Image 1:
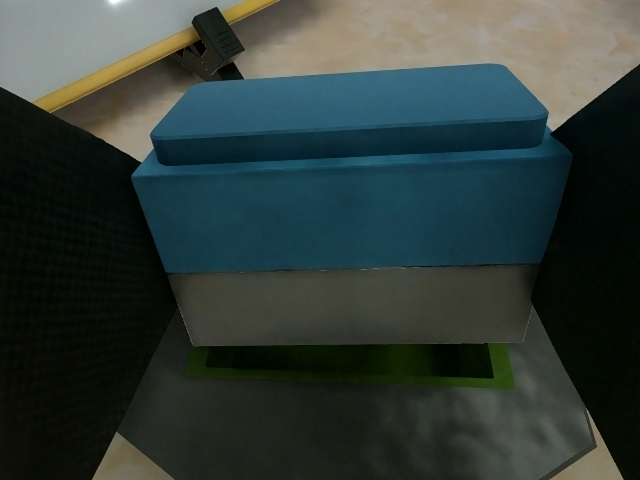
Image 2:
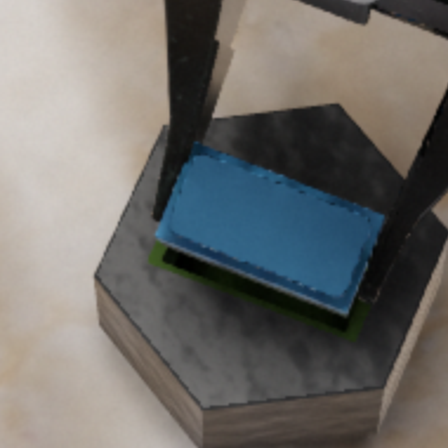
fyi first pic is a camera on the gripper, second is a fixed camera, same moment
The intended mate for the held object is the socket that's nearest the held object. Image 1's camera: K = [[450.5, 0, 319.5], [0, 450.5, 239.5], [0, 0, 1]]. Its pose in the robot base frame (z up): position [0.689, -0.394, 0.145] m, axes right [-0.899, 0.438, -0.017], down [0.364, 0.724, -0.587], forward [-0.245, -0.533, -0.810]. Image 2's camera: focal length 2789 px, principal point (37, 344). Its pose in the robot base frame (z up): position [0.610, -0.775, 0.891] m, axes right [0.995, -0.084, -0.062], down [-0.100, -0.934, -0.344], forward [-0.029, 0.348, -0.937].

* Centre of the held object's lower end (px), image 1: (352, 289)
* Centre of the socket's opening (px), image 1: (348, 307)
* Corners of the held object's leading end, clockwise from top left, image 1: (227, 249), (483, 241), (523, 343), (192, 347)
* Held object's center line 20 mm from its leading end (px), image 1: (348, 213)
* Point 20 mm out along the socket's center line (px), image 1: (351, 262)
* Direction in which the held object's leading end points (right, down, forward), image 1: [0.08, 0.80, 0.59]
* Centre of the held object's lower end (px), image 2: (272, 235)
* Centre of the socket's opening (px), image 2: (271, 253)
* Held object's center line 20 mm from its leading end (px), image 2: (271, 230)
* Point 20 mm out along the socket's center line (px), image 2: (272, 229)
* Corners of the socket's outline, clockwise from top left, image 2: (199, 176), (382, 245), (345, 332), (161, 261)
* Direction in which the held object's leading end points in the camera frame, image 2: [0.11, 0.04, 0.99]
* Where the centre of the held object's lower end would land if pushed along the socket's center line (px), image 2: (272, 249)
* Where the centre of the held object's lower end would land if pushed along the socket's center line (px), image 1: (350, 313)
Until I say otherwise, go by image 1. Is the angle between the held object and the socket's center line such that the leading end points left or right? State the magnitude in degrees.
6° right
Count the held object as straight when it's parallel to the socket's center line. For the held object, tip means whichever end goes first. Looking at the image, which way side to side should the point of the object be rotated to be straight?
Left
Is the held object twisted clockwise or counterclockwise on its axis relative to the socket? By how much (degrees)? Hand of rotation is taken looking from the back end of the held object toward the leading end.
0°
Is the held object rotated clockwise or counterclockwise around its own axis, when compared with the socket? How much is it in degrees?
0°
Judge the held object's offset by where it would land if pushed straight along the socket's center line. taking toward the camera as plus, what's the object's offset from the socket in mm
+1 mm
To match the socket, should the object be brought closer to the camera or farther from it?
Farther
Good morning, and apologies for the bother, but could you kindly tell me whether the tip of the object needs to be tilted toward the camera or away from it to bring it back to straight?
Away
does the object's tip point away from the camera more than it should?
no
